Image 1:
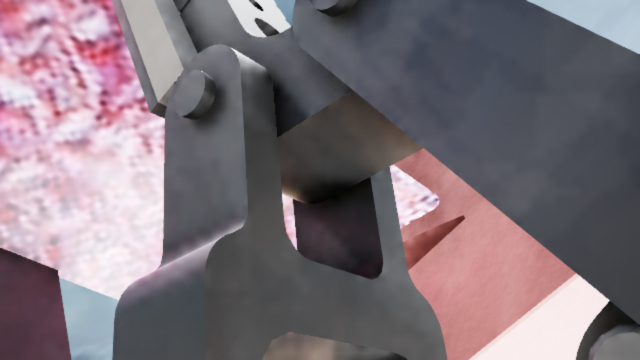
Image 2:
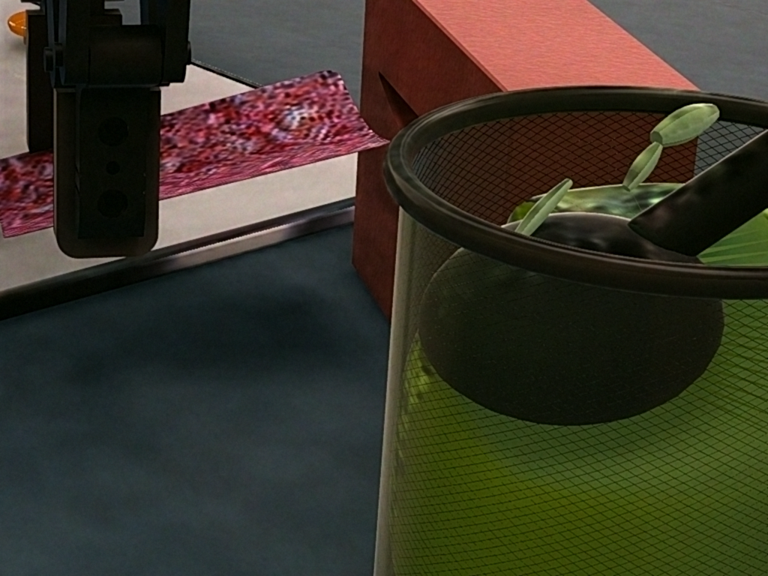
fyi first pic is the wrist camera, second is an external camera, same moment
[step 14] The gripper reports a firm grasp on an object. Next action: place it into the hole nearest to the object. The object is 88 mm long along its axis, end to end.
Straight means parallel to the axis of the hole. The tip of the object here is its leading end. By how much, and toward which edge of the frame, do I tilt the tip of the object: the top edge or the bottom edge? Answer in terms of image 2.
12° toward the bottom edge
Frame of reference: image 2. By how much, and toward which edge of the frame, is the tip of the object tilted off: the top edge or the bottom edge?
12° toward the top edge
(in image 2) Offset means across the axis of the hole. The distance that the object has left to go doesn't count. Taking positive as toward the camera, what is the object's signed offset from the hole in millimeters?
-2.4 mm
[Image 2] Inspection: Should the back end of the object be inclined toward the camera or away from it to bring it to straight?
The back end should be inclined 5° toward the camera.
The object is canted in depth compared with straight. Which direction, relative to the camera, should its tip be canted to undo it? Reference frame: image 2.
Away from the camera
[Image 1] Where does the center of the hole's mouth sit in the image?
(367, 286)
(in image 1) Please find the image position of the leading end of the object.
(351, 275)
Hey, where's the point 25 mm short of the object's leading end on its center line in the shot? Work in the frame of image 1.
(264, 230)
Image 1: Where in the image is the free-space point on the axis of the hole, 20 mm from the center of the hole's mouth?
(308, 269)
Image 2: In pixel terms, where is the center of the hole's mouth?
(409, 125)
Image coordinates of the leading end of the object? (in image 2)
(365, 115)
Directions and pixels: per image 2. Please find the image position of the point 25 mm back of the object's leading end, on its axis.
(263, 141)
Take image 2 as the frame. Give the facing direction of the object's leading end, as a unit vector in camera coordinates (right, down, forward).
[0.95, -0.26, 0.16]
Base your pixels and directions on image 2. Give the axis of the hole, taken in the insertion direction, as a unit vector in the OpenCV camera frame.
[0.96, -0.05, 0.26]
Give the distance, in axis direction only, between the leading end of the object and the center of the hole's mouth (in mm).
9.9 mm
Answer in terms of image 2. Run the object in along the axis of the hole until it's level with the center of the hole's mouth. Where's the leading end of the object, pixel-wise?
(406, 113)
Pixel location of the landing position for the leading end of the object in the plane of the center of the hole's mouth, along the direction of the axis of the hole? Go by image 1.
(379, 284)
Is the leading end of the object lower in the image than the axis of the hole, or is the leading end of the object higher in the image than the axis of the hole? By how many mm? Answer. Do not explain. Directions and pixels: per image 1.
higher, 1.4 mm
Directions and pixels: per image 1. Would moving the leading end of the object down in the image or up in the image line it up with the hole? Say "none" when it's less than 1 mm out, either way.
down
